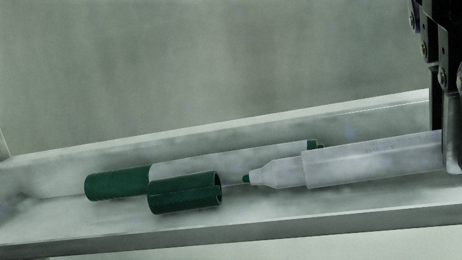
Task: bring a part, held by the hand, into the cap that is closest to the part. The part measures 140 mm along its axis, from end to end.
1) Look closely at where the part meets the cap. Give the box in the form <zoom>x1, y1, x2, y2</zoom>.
<zoom>180, 110, 310, 240</zoom>
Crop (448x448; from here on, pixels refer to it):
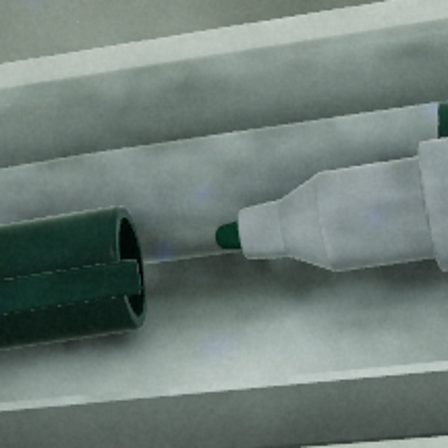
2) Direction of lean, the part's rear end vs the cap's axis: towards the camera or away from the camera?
towards
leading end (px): [216, 238]
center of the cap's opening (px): [131, 266]
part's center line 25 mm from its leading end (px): [393, 211]
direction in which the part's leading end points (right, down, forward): [-0.95, 0.18, 0.25]
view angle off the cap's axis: 78°
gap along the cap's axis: 12.2 mm
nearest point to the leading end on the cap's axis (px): [217, 253]
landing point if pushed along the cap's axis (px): [131, 251]
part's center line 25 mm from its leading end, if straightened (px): [394, 210]
